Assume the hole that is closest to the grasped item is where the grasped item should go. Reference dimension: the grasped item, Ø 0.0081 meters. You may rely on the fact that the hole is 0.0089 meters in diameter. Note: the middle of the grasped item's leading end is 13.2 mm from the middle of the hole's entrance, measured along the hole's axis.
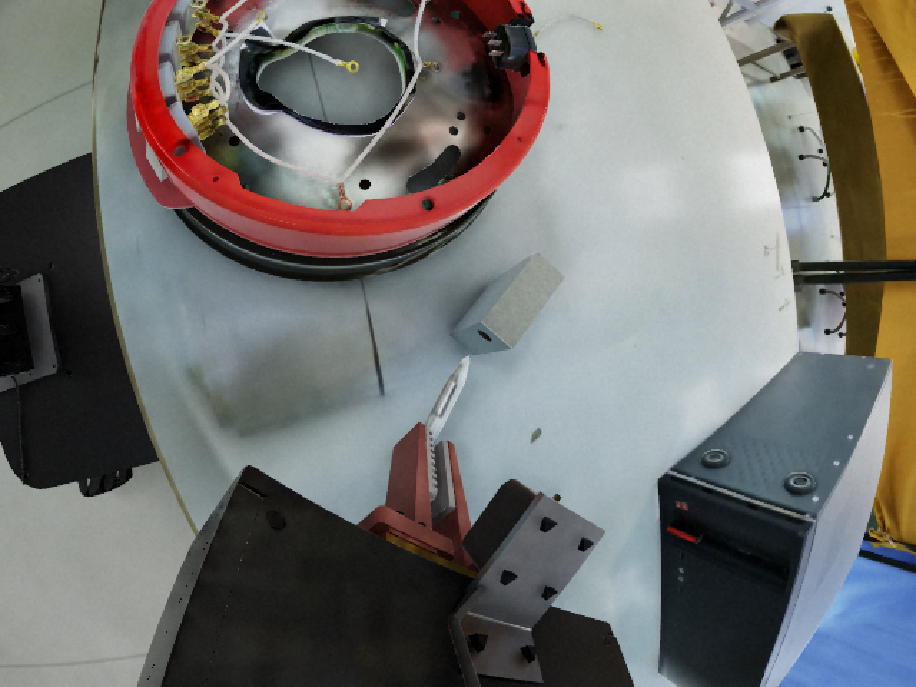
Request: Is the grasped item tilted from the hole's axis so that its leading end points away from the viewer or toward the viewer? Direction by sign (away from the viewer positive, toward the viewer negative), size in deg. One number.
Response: 11.9
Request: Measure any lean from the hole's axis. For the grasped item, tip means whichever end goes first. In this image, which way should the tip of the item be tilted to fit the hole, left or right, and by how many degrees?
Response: Right, 10.0 degrees
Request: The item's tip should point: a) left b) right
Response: b
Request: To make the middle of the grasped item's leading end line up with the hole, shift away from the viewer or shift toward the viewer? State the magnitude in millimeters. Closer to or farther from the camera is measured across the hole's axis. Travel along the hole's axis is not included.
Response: Hard to tell from this view: somewhere between 3.0 mm toward and 9.0 mm away. A closer look or another angle would help.
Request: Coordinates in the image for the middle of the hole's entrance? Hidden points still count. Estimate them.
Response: (484, 335)
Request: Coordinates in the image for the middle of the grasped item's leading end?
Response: (468, 356)
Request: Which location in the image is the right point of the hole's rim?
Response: (491, 341)
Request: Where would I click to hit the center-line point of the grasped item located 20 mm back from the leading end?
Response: (451, 390)
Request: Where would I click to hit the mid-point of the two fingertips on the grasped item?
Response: (423, 447)
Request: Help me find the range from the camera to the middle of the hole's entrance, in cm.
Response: 20.6 cm
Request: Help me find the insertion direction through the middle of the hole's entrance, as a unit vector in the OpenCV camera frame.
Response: [0.61, -0.77, 0.21]
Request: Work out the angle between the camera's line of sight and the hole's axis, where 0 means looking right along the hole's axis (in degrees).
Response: 74.5
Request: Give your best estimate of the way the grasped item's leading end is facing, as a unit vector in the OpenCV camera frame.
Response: [0.43, -0.81, 0.41]
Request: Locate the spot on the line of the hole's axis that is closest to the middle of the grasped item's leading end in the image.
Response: (468, 356)
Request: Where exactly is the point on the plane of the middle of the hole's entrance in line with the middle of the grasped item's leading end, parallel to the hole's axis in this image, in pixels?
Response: (484, 335)
